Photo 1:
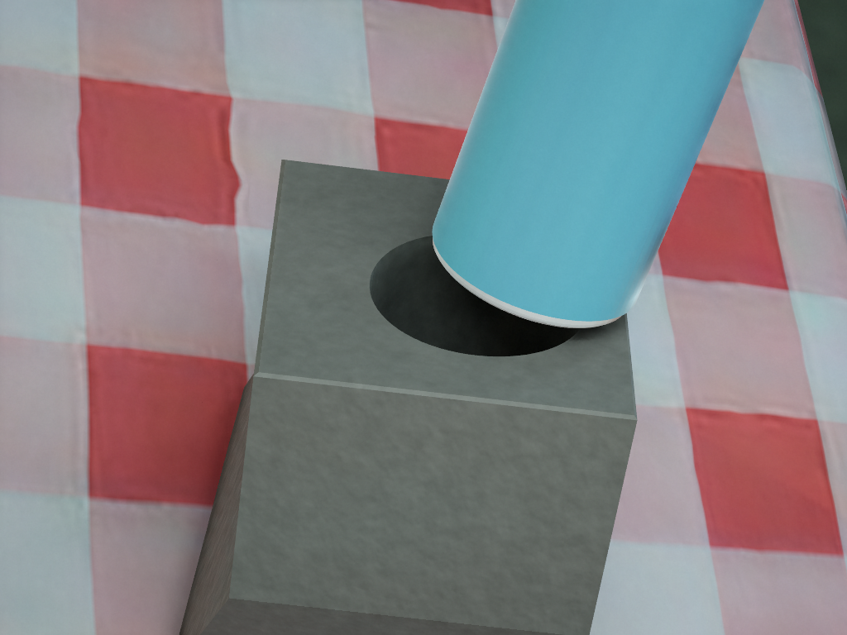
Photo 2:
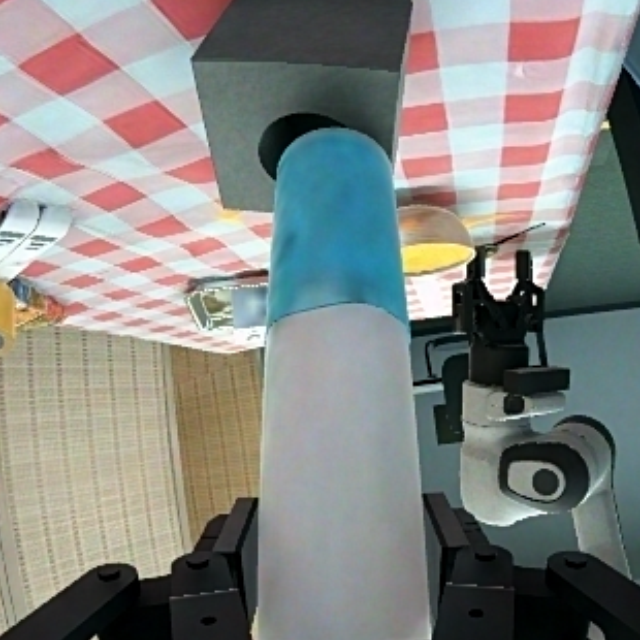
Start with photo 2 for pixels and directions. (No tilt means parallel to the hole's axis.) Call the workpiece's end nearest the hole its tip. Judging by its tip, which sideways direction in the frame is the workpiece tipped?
Left

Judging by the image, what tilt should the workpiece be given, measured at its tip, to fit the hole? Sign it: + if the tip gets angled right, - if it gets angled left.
9.4°

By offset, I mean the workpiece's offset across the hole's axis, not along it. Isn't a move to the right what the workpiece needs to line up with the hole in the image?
No

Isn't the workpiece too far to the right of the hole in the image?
Yes

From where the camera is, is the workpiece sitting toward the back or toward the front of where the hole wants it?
front

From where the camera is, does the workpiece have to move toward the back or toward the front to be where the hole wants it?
back

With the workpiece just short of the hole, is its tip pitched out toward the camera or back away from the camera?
Back away from the camera

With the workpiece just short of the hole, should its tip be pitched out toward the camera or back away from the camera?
Out toward the camera

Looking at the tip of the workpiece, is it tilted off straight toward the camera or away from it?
Away
